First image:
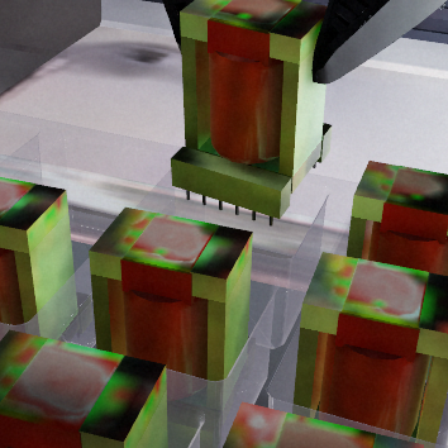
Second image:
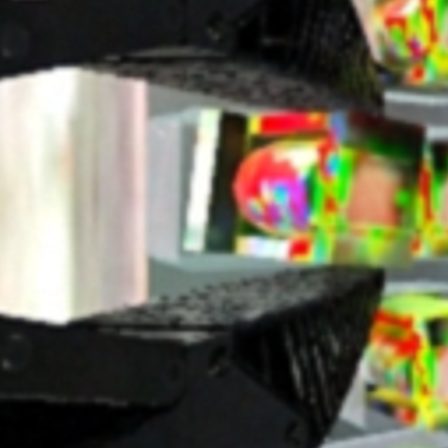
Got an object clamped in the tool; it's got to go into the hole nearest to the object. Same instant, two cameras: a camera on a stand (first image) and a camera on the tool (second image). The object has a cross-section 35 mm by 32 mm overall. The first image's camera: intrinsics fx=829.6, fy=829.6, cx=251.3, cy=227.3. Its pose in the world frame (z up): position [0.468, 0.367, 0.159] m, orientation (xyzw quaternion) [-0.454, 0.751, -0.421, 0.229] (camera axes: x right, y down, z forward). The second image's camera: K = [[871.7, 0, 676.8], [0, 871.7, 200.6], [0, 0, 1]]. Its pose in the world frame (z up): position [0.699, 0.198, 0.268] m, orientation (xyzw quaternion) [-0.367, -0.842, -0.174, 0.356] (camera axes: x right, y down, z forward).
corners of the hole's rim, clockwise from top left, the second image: [181, 105], [343, 118], [340, 266], [177, 273]
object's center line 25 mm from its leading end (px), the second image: [311, 190]
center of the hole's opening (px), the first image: [245, 206]
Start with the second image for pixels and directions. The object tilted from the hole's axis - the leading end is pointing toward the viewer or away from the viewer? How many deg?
toward, 6°
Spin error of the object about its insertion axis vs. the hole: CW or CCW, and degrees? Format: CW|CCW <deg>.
CW 6
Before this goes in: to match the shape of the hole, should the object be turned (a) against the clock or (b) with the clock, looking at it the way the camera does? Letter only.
a
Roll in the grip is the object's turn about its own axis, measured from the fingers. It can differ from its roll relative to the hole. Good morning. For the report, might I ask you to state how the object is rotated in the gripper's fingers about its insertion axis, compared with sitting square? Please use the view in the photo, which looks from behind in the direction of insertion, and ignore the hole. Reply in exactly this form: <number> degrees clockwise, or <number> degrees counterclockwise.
7 degrees clockwise
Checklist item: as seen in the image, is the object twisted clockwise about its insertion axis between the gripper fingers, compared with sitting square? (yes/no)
Yes
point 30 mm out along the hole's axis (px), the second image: [317, 194]
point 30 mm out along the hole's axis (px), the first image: [249, 109]
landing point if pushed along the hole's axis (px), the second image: [247, 188]
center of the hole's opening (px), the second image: [265, 191]
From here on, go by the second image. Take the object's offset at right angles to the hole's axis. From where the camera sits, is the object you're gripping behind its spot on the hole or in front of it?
In front
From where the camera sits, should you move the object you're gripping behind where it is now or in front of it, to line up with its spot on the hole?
Behind
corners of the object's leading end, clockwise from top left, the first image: [236, 144], [316, 166], [271, 226], [186, 199]
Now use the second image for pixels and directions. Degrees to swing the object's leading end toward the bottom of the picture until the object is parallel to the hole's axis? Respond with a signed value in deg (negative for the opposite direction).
-1
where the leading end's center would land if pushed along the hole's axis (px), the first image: [252, 199]
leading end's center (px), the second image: [256, 189]
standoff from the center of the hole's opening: 5.6 mm
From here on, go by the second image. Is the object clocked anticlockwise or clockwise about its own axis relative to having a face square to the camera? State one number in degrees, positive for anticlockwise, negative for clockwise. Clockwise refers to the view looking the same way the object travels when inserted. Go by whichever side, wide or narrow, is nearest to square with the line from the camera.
-6
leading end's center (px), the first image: [253, 182]
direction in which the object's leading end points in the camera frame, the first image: [-0.02, 0.78, 0.63]
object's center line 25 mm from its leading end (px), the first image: [254, 106]
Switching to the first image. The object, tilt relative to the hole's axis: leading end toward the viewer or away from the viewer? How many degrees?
away, 6°
